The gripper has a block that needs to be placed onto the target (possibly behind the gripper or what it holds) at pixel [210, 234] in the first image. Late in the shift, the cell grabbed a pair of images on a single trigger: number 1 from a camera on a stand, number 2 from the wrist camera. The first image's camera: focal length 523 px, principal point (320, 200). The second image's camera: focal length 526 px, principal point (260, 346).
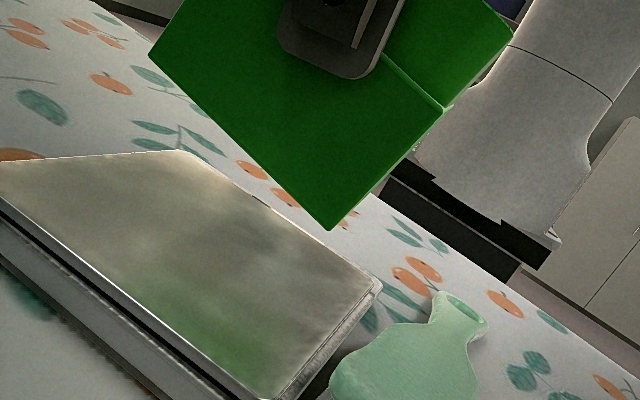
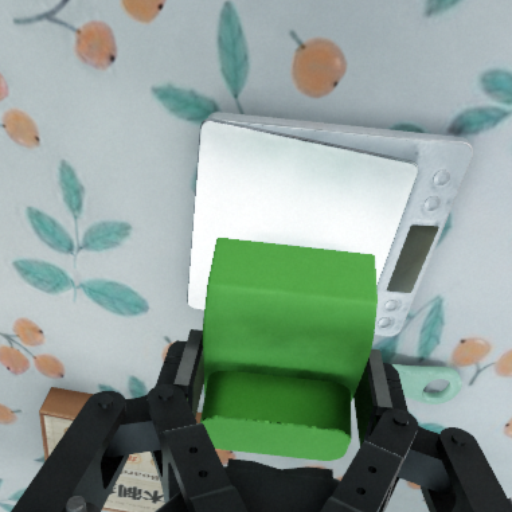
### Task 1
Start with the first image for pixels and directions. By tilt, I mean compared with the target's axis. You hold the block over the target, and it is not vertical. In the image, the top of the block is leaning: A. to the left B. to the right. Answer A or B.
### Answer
B
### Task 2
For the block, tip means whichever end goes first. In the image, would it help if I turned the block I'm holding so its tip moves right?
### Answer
Yes
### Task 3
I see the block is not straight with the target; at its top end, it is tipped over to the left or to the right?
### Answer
It is tipped to the right.
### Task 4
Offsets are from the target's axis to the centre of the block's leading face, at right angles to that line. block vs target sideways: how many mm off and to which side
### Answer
4 mm, right
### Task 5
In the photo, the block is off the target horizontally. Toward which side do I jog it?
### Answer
The left side
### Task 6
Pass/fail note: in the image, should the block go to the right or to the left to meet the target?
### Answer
To the left
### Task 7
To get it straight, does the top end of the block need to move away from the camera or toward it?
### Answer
Away
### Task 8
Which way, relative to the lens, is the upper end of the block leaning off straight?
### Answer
Toward the lens
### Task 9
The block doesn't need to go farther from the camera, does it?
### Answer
Yes, it does.
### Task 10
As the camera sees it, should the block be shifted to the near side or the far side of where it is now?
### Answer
the far side
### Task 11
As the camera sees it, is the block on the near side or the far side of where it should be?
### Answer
the near side
